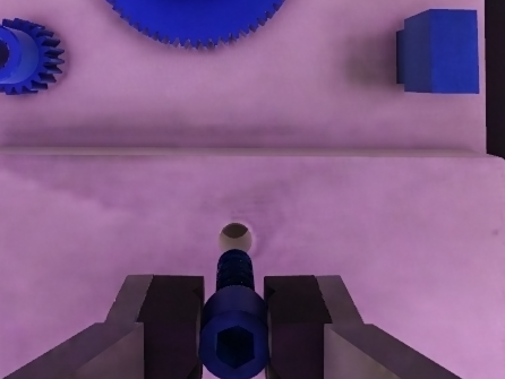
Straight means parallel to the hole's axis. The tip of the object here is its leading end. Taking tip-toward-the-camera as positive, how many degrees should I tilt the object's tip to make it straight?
-4 degrees

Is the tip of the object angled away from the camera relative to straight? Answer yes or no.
no
